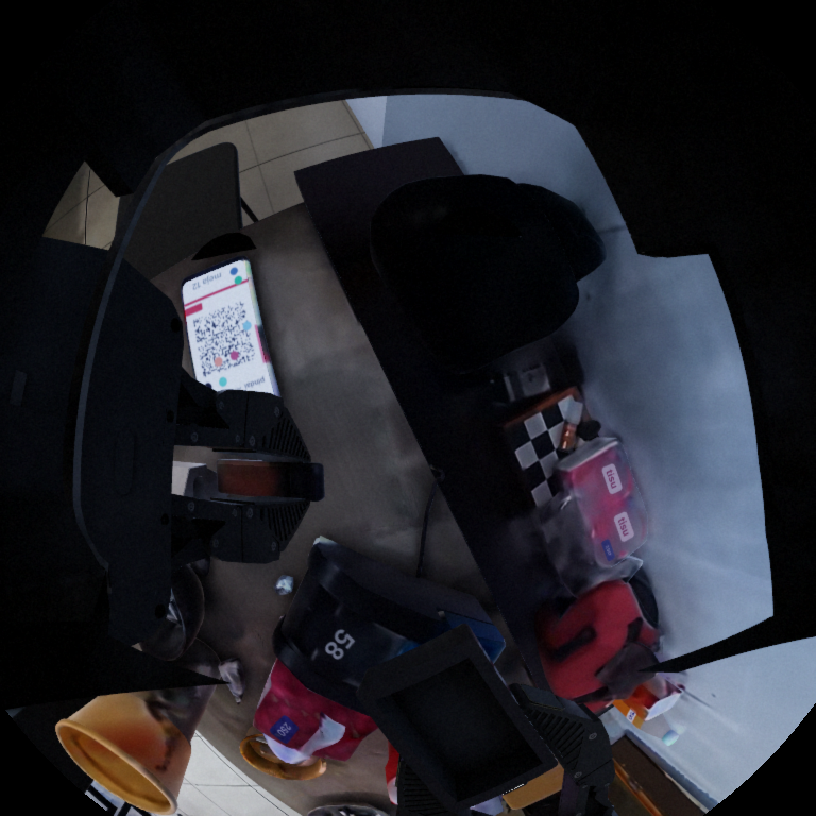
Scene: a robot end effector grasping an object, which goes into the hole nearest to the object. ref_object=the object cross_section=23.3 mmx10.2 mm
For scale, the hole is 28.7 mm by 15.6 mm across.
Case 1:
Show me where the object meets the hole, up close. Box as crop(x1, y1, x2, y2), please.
crop(160, 370, 360, 570)
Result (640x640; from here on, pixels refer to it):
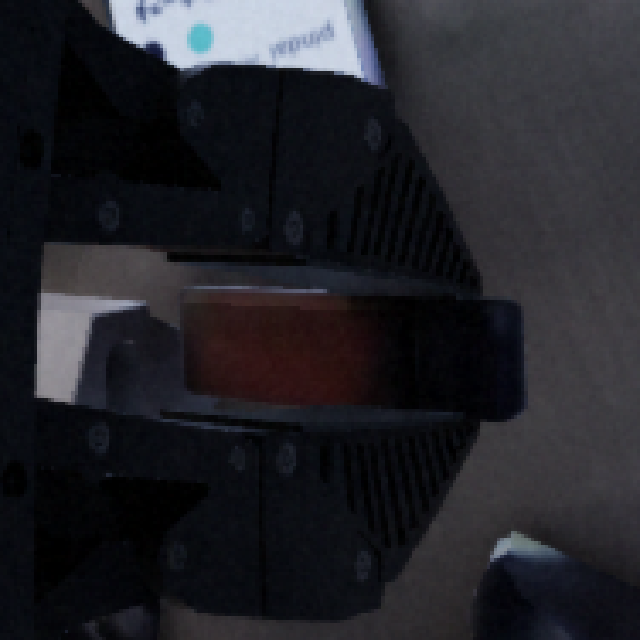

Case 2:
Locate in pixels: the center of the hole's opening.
(124, 413)

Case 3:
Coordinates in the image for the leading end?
(190, 339)

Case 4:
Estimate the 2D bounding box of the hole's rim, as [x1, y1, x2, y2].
[105, 341, 143, 486]

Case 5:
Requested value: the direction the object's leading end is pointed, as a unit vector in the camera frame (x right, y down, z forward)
[-0.97, 0.05, 0.23]

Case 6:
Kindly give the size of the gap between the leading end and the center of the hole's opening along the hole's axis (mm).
6

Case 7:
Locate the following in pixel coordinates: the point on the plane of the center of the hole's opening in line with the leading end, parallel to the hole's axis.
(165, 337)

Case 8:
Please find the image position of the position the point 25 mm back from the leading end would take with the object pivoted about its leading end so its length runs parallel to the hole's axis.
(296, 348)

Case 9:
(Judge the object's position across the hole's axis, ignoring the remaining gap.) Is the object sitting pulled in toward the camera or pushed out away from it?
Pushed out away from the camera, 18 mm.

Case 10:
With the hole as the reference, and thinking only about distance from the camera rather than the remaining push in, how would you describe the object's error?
Further from the camera than the target

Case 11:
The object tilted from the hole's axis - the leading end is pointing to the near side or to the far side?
far side

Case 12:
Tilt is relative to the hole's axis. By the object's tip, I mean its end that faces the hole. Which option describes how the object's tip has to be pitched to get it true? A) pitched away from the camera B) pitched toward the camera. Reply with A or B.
B

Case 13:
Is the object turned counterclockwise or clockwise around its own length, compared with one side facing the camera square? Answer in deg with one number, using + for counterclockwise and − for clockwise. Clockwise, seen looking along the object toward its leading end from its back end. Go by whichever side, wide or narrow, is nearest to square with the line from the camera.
9

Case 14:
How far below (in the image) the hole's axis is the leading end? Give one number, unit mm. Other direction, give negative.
-17

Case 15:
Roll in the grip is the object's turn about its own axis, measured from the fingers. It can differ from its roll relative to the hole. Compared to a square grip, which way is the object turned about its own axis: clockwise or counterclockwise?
counterclockwise

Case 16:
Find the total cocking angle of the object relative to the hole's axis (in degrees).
21
